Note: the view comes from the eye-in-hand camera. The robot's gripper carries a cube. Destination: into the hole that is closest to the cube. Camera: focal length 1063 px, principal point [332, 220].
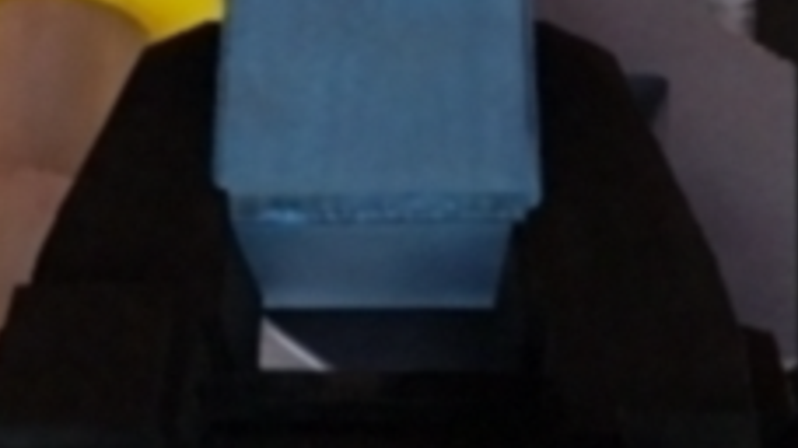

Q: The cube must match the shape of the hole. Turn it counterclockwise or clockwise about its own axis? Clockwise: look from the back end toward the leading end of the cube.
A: Clockwise

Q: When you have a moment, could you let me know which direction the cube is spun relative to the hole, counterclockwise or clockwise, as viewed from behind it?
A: Counterclockwise

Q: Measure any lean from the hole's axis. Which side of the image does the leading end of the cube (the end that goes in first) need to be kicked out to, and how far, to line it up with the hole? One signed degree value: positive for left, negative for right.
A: -5°

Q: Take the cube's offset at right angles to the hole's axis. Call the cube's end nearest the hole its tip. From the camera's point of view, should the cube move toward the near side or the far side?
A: Toward the far side.

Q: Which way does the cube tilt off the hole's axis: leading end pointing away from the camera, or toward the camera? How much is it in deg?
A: Toward, 4°

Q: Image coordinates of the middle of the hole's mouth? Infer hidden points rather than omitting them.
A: [524, 190]

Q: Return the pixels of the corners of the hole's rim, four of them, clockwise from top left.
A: [401, 65], [669, 75], [661, 329], [375, 306]

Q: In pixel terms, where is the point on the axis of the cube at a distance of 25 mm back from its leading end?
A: [375, 98]

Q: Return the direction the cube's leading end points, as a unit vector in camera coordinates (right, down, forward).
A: [0.08, 0.37, 0.93]

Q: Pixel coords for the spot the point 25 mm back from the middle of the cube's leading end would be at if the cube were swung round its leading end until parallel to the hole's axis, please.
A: [355, 117]

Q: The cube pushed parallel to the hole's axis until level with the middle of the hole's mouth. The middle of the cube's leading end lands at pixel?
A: [390, 216]
